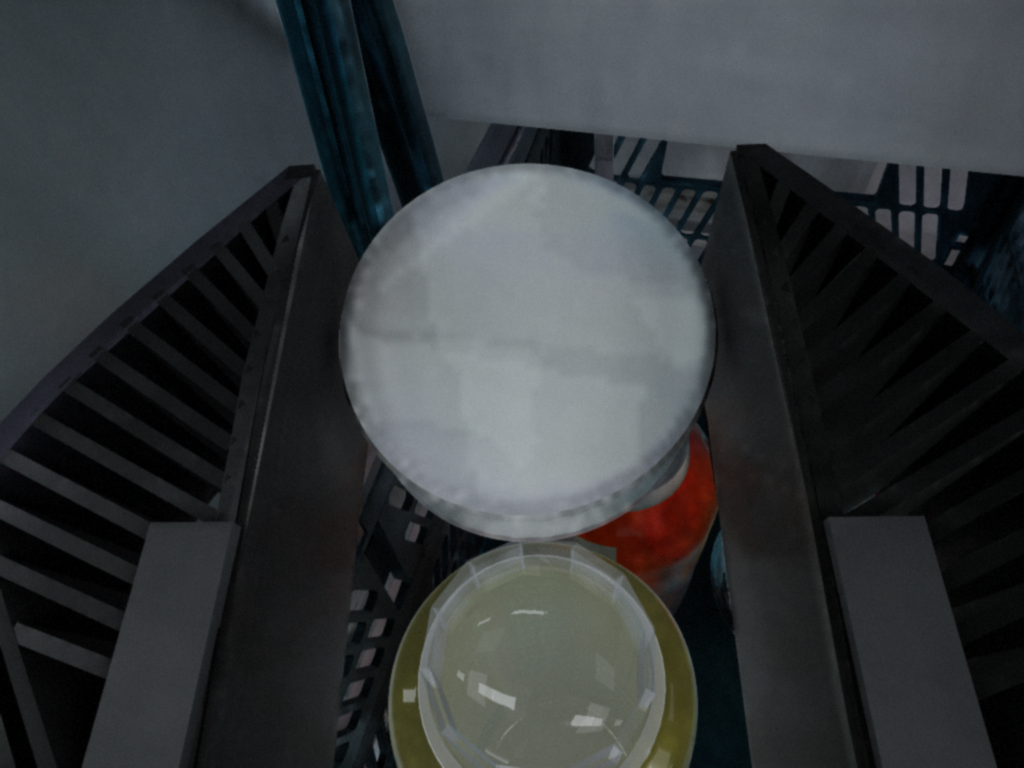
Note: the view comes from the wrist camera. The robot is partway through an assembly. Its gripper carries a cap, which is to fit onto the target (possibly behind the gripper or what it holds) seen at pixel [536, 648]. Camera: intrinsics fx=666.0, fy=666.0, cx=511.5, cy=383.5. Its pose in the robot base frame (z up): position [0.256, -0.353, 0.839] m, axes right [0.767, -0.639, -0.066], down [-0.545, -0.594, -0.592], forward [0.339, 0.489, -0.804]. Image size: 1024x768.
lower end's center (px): (531, 377)
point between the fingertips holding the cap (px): (528, 238)
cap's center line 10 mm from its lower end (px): (528, 344)
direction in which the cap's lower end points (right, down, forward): [0.06, 0.35, 0.94]
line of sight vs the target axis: 15 deg
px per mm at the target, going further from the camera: 7.2
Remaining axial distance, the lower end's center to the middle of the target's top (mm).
Can't tell exactly when looking along the axis: roughly 28 to 39 mm. A look from the side would settle it.
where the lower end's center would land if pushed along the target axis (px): (540, 503)
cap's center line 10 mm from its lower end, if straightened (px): (527, 323)
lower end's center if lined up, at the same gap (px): (524, 556)
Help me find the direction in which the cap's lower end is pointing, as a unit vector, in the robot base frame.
[0.18, 0.21, -0.96]
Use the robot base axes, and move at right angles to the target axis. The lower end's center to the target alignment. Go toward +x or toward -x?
-x
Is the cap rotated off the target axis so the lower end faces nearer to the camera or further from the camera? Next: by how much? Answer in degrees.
16 deg further
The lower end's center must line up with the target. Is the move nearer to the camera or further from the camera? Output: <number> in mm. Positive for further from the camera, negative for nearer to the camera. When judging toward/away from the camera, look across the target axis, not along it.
-23
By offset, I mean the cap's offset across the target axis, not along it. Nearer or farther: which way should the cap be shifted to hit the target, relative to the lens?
Nearer
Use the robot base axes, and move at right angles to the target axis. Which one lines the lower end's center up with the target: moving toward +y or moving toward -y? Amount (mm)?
17 mm -y
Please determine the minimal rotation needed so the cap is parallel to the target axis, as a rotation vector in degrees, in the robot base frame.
[-12, 10, 0]
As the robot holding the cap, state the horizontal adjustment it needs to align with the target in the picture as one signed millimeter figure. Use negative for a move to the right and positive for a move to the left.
+3 mm
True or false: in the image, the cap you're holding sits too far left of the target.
False
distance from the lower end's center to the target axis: 23 mm
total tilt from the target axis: 16 deg
